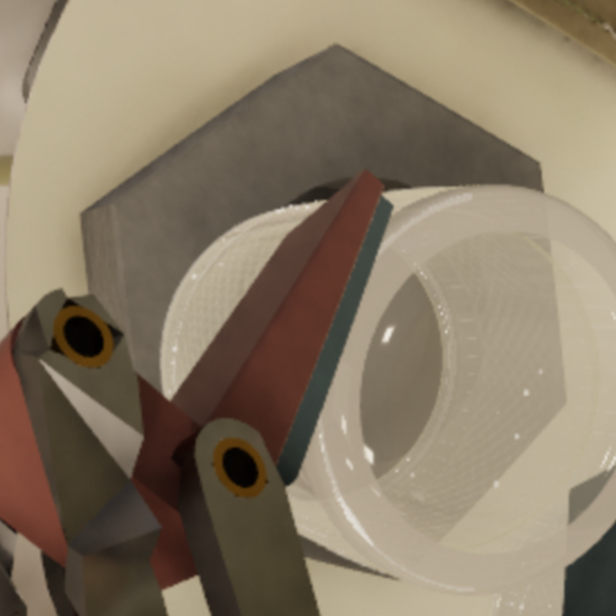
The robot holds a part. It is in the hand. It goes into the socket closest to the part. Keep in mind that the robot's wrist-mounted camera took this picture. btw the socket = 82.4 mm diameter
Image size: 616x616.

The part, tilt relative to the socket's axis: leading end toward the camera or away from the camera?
away
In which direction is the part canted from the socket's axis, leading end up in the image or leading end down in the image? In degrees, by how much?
down, 1 degree
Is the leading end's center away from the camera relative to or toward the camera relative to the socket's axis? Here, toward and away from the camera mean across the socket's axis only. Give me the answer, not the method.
toward
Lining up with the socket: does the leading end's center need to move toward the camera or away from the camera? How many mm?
away, 20.4 mm
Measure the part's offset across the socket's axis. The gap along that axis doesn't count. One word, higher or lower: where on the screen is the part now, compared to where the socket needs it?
lower
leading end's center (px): (314, 362)
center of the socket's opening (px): (371, 322)
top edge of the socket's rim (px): (393, 179)
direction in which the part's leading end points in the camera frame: [-0.37, 0.19, 0.91]
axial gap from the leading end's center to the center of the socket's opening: 10.6 mm
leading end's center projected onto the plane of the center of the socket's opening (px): (297, 358)
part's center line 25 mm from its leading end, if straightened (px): (361, 372)
